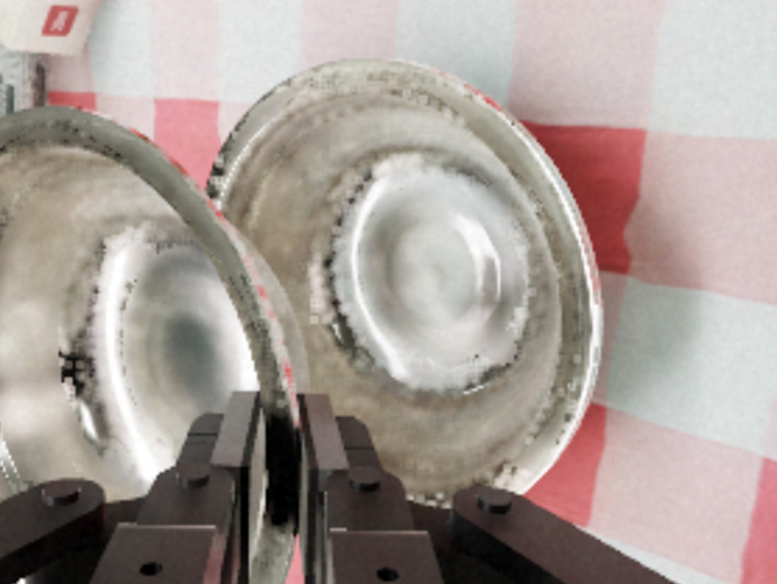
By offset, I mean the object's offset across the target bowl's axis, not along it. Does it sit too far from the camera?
Yes.

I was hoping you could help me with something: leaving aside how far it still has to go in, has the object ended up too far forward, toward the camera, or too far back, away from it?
back

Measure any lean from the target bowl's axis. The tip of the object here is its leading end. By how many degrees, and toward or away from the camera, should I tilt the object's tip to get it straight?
5 degrees, toward the camera.

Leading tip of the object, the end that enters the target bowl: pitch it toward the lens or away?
Toward the lens

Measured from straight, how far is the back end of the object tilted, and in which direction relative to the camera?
5°, toward the camera

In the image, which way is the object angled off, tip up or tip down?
Tip down

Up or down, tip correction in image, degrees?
Up 2°
